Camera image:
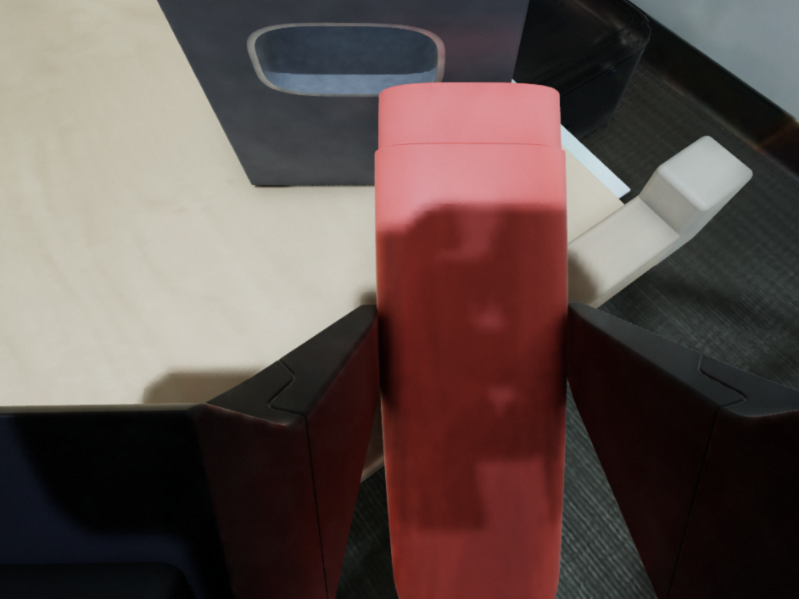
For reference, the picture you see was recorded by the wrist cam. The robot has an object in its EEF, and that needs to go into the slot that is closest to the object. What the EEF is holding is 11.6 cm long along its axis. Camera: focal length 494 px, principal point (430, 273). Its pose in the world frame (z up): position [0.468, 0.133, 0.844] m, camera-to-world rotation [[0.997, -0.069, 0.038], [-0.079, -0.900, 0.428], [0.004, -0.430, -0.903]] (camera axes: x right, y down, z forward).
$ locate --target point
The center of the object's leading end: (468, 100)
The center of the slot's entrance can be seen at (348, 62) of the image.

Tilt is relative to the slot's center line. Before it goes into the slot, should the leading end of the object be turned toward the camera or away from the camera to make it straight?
away
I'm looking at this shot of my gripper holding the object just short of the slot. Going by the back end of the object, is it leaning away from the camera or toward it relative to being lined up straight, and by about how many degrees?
Away from the camera, 20°
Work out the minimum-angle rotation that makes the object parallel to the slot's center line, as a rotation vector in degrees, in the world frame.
[-20, 1, 1]
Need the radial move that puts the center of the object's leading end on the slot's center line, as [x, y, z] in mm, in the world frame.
[-28.1, 1.7, -0.6]
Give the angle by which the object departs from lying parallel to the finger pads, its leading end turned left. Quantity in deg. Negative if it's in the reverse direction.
0
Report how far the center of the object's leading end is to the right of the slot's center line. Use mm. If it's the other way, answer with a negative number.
28.1
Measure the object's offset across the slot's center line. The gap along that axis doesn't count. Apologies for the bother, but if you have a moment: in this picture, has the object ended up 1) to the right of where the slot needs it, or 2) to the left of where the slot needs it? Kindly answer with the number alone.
1
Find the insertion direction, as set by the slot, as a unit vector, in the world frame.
[0.06, 1.00, 0.00]
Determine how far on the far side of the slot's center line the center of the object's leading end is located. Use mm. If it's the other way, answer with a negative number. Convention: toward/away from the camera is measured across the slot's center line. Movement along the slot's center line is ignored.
-1.7
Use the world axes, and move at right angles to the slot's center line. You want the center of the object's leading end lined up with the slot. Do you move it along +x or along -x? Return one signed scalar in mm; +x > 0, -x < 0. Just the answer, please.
-28.1
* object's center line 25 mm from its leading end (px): (469, 207)
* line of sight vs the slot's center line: 42°
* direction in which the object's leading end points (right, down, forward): [0.00, -1.00, 0.09]
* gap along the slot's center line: 13.1 mm
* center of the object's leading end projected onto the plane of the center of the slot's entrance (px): (465, 59)
